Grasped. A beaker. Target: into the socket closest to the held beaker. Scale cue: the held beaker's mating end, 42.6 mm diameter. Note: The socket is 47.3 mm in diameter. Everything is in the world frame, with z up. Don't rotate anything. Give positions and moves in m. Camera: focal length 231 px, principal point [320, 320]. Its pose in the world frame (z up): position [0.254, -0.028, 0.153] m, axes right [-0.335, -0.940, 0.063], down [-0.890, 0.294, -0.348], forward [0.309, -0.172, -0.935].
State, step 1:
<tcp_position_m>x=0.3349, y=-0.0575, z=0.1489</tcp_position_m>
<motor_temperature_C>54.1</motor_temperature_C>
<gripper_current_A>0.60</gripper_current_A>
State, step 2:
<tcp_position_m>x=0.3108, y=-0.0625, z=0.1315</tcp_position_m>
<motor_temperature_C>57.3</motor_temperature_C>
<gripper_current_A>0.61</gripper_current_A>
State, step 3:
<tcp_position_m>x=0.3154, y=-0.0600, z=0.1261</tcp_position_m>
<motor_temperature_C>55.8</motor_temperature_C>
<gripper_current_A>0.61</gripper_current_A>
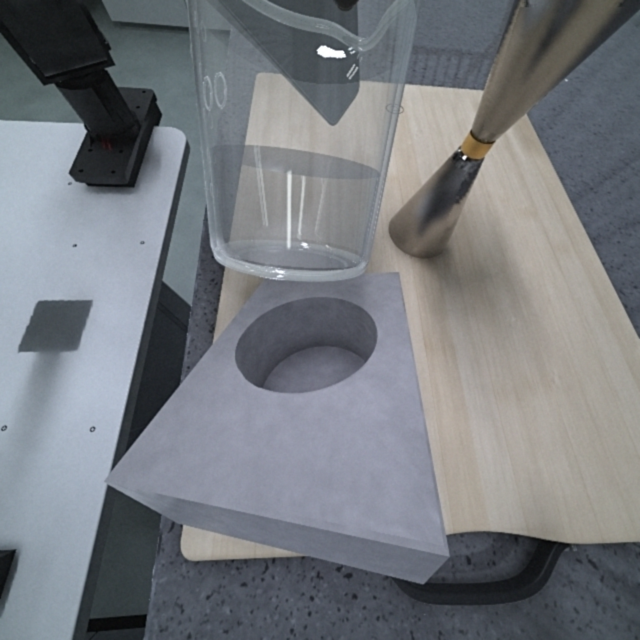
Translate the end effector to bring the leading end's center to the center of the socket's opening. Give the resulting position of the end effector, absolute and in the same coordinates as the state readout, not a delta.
x=0.2990, y=-0.0583, z=0.1082
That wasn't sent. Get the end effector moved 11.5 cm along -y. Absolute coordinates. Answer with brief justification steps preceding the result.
Now at x=0.3154, y=-0.0600, z=0.1261
Move by x=0.0000, y=-0.1150, z=0.0000
x: 0.3154 + 0.0000 = 0.3154
y: -0.0600 - 0.1150 = -0.1750
z: 0.1261 + 0.0000 = 0.1261
Answer: x=0.3154, y=-0.1750, z=0.1261
